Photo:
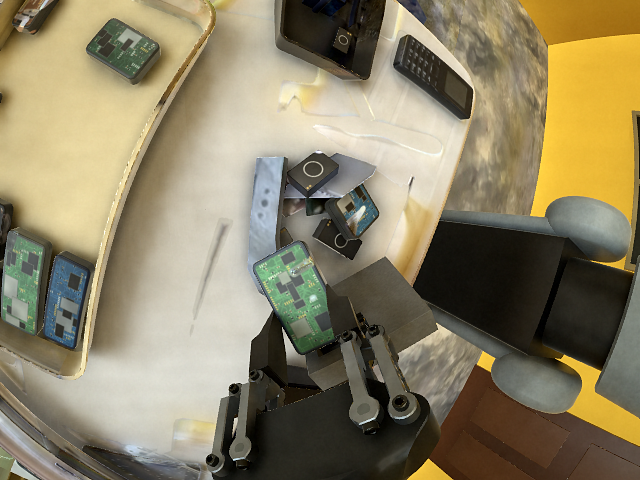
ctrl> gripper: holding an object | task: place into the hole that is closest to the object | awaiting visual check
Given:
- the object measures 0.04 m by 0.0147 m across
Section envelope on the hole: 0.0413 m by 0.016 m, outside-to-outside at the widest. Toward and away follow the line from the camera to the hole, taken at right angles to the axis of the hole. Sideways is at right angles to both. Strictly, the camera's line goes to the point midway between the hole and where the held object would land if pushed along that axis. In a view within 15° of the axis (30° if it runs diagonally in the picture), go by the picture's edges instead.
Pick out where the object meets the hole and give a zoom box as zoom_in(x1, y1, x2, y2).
zoom_in(220, 210, 400, 390)
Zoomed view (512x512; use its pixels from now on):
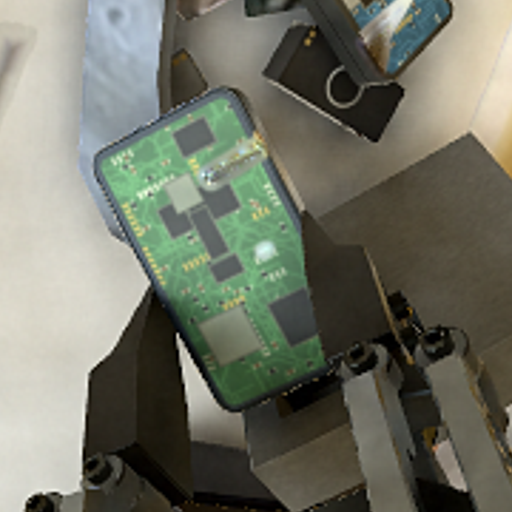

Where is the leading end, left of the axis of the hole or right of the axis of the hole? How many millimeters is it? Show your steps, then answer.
Leading end at [301, 379], hole at [347, 361]
Gap along the axis ≈ 4.0 mm
Pushed straight in, it lands at [308, 388]
Its miss has a component of 47.4 px left
Scale that way ≈ 4.04 px/mm
Offset = 47.4 / 4.04 = 11.7 mm
=> Left, 11.7 mm

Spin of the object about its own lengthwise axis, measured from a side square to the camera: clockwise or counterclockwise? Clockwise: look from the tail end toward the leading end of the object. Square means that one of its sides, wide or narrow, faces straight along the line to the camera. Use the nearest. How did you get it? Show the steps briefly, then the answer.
Across its leading end, its midline runs from [235, 408] to [368, 347]
Square to the camera, that would run from [234, 413] to [366, 343]
So it's rolled about 13° clockwise
=> Clockwise

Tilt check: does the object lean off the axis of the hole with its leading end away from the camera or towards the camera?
Towards

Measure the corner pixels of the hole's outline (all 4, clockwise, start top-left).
[270, 377], [411, 303], [430, 341], [279, 419]

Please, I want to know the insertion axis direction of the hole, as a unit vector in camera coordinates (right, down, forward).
[0.47, 0.79, 0.39]

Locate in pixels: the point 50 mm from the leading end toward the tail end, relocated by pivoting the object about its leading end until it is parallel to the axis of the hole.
[193, 235]

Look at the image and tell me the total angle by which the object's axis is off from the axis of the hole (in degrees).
27°
